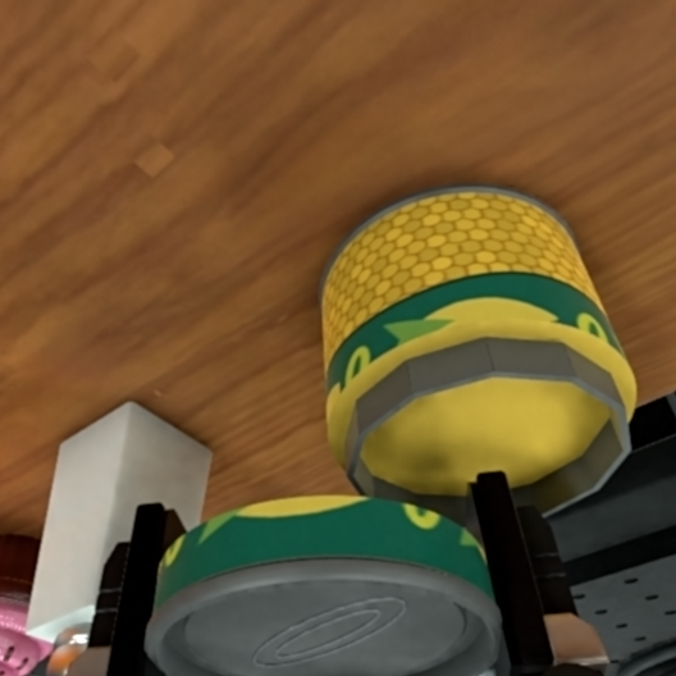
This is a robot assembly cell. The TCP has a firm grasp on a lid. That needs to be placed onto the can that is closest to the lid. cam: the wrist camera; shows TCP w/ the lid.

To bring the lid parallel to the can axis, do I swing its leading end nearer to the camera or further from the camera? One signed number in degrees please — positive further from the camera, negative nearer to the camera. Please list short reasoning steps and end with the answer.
Leading end at [322, 584]
10 mm back along its center line: [324, 635]
If it were straight, that would be at [324, 636]
The difference has a component of 0.5 px nearer to the camera
At about 2.14 px/mm, that's 0.5 / 2.14 = 0.2 mm
Its rear end leans asin(0.2 / 10) = 1° that way, so its leading end points further from the camera
Answer: -1
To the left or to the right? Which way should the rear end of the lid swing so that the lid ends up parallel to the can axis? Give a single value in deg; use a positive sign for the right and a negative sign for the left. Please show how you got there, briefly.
Leading end at [322, 584]
10 mm back along its center line: [324, 635]
If it were straight, that would be at [324, 636]
The difference has a component of 0.6 px to the right
At about 5.38 px/mm, that's 0.6 / 5.38 = 0.1 mm
Its rear end leans asin(0.1 / 10) = 1° that way, so its leading end points to the left
Answer: -1
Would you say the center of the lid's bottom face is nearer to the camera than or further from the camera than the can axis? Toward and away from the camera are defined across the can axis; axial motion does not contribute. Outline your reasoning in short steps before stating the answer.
Leading end at [322, 584], can at [486, 463]
Gap along the axis ≈ 19.5 mm
Pushed straight on, it lands at [319, 497]
Its miss has a component of 15.9 px further from the camera
Scale that way ≈ 2.6 px/mm
Offset = 15.9 / 2.6 = 6.1 mm
Answer: Further
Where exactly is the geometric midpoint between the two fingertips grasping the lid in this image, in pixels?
[321, 495]
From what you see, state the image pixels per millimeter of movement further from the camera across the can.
2.8
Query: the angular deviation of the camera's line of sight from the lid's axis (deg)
65
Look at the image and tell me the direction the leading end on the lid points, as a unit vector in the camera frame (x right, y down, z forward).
[-0.02, -0.73, 0.68]
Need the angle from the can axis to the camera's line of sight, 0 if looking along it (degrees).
58
